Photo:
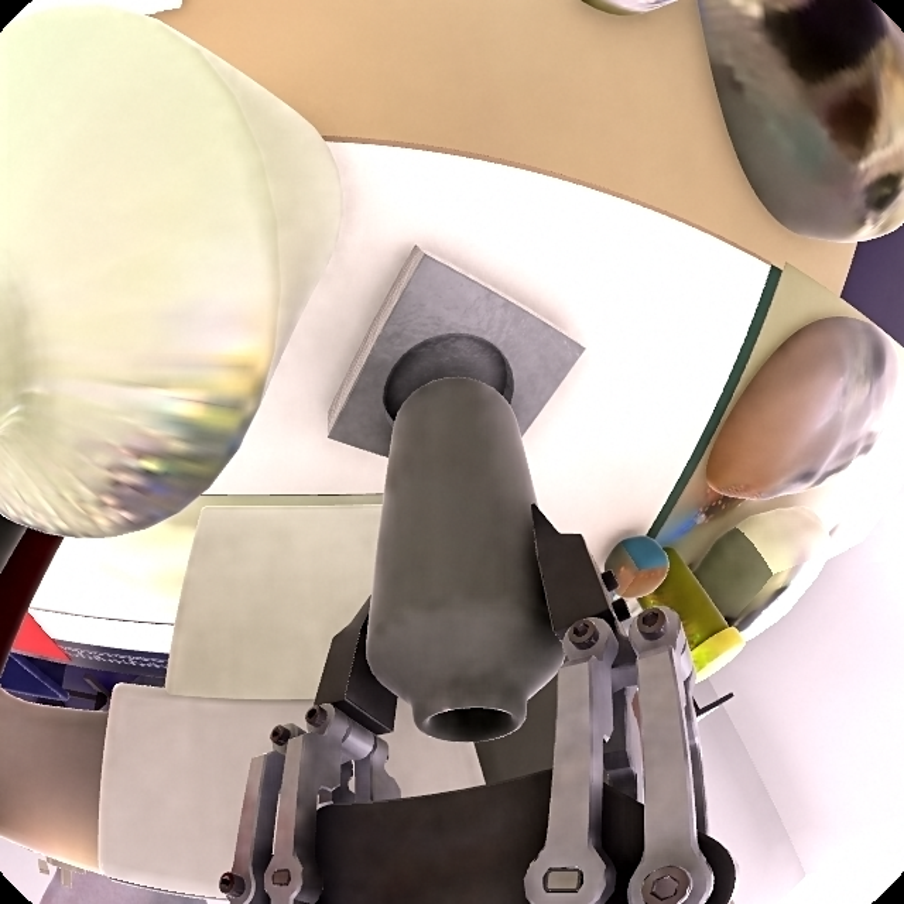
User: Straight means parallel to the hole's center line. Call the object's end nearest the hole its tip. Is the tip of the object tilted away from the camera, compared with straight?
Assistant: Yes
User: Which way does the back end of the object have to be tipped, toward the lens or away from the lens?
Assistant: Away from the lens
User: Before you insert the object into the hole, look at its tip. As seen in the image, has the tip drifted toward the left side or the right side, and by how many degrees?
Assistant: The right side, 9 degrees
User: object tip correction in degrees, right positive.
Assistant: -9
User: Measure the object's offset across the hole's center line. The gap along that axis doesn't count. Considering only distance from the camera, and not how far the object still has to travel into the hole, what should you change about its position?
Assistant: Move it closer to the camera
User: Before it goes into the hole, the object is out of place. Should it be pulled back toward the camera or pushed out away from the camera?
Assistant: Pulled back
